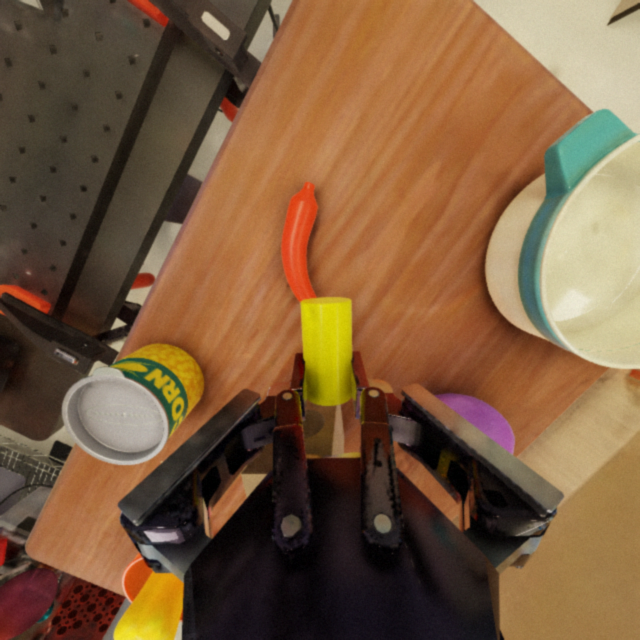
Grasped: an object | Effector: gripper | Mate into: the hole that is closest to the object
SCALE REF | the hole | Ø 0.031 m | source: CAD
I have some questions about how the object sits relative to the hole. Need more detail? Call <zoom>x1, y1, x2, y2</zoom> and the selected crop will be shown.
<zoom>230, 270, 450, 490</zoom>
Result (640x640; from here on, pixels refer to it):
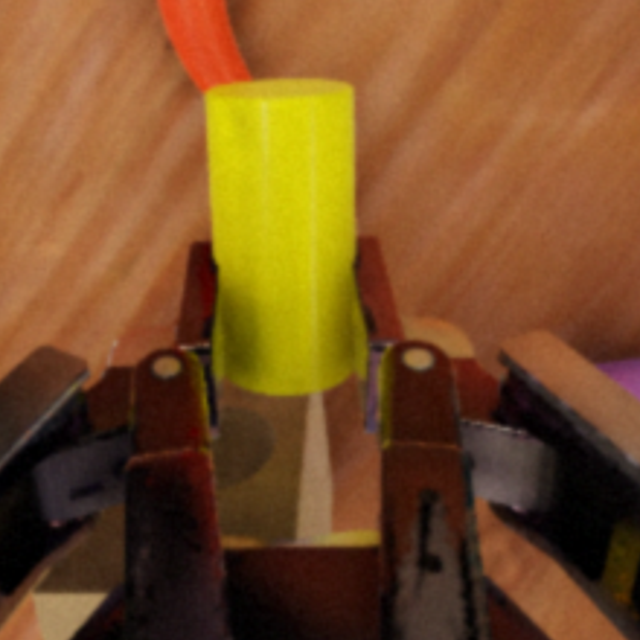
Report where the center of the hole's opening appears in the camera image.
(208, 445)
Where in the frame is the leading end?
(288, 360)
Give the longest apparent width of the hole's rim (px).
136
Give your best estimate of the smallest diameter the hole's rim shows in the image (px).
84
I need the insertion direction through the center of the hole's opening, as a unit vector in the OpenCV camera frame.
[0.12, 0.96, 0.26]
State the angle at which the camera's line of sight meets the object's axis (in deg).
63
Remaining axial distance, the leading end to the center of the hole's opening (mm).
21.9 mm
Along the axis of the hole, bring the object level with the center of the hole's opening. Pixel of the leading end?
(299, 447)
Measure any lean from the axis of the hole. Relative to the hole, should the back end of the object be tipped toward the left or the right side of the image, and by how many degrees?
Toward the left side, 5 degrees
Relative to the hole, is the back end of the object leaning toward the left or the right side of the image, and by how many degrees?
Toward the right side, 5 degrees
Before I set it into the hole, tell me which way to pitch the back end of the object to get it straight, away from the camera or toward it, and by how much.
Toward the camera by 3°
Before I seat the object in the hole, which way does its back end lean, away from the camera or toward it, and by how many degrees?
Away from the camera, by 3 degrees.
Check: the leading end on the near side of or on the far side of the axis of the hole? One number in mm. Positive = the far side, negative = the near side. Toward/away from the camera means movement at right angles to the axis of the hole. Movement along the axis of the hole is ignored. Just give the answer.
-6.1
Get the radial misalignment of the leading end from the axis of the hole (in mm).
21.1
